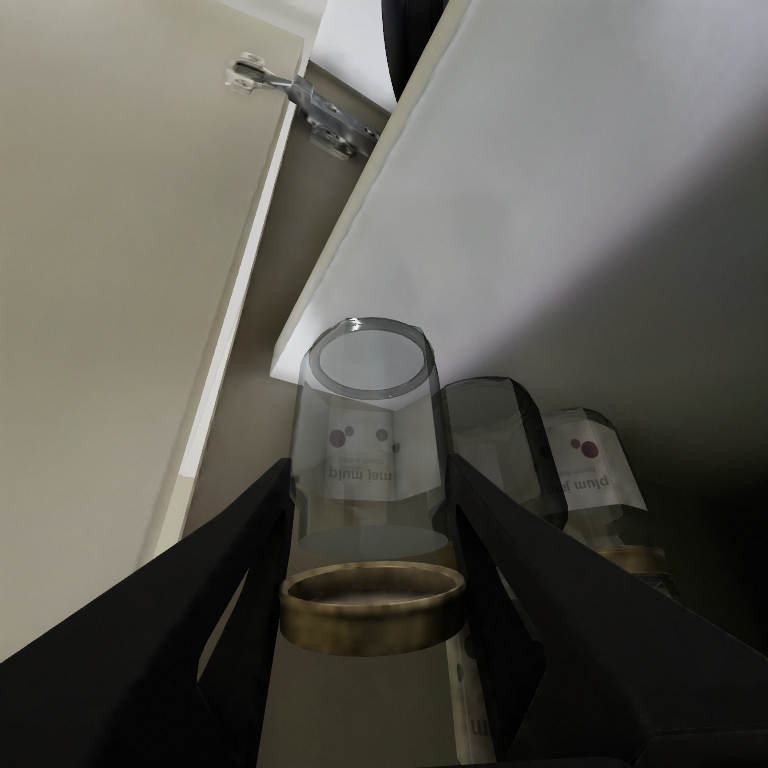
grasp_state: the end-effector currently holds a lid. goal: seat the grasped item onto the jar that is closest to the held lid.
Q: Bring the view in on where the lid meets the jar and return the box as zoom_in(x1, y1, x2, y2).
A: zoom_in(190, 400, 470, 680)
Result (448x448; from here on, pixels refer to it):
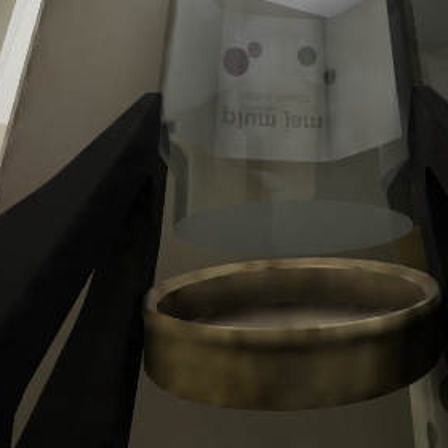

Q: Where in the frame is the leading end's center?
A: (292, 285)

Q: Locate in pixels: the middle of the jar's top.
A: (293, 232)

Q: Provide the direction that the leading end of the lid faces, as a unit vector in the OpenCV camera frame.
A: [-0.03, -0.97, 0.26]

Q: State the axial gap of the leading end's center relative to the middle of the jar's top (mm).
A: 8.3 mm

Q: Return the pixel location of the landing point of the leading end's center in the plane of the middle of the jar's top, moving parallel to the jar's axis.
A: (292, 231)

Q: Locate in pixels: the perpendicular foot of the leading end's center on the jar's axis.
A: (293, 285)

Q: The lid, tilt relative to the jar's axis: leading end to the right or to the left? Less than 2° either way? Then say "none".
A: none

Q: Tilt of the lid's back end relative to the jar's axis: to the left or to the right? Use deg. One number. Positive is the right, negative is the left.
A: 1

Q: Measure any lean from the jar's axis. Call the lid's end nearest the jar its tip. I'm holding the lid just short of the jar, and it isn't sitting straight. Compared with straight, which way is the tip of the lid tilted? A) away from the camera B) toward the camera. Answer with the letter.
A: B

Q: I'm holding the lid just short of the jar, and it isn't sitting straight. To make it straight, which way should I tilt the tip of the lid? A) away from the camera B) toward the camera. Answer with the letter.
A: A
